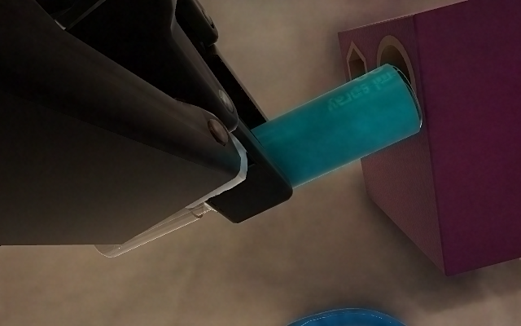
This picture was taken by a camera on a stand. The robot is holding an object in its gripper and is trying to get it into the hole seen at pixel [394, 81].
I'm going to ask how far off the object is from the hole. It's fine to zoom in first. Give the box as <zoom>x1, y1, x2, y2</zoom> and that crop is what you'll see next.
<zoom>231, 0, 521, 290</zoom>
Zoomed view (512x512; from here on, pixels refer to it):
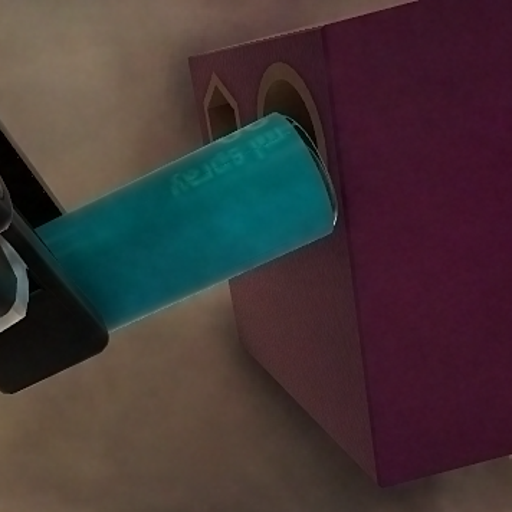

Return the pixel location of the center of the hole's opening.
[288, 143]

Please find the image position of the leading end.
[311, 168]

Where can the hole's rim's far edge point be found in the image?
[266, 150]

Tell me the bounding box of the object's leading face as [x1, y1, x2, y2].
[281, 110, 343, 225]

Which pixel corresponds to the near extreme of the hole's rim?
[315, 135]

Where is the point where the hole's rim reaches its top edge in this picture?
[274, 80]

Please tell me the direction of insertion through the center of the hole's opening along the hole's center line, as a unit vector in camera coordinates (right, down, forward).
[0.97, -0.25, 0.00]

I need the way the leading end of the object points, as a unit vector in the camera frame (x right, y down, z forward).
[0.89, -0.42, -0.16]

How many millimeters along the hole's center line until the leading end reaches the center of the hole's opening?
3.3 mm

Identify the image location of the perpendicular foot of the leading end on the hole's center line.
[272, 147]

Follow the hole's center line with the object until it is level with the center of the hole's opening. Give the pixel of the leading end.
[329, 164]

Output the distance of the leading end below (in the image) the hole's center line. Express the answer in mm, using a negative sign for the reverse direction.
5.5

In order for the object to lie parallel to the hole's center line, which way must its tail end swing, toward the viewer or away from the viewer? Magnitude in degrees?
8 degrees toward

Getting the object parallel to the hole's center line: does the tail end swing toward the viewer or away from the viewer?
Toward

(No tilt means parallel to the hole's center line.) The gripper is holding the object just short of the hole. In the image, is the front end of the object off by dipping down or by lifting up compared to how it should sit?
up

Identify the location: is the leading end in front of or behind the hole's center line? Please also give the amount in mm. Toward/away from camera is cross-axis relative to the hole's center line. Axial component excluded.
15.4 mm in front

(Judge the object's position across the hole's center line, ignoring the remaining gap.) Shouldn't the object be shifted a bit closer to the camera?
No

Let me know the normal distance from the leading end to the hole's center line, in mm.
16.4
